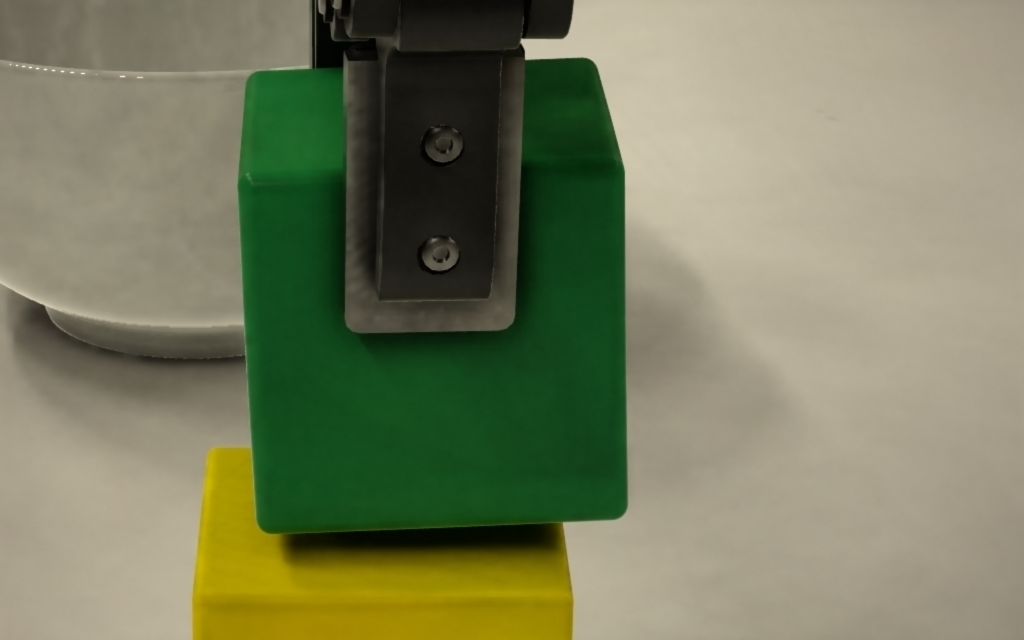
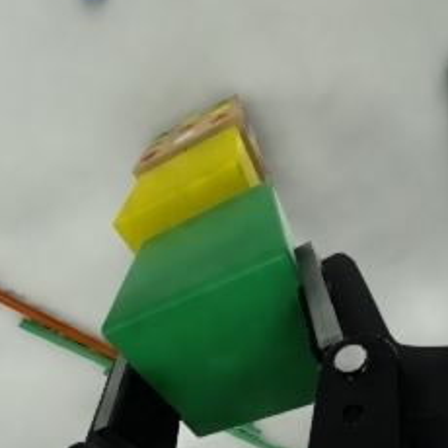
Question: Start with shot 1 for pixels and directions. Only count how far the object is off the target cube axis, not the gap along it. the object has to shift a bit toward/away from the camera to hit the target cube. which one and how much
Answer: toward, 7.9 mm
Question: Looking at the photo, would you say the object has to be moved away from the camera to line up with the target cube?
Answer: No
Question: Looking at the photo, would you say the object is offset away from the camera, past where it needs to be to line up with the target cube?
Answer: Yes
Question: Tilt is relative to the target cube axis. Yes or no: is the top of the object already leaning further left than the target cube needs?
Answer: yes
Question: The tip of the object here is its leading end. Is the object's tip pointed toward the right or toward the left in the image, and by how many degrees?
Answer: Toward the right, 3°
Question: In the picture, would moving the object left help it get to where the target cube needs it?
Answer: Yes
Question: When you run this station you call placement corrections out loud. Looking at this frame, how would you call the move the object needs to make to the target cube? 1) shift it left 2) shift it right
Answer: 1
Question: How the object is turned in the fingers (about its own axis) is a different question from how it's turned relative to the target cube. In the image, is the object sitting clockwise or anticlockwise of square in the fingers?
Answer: clockwise
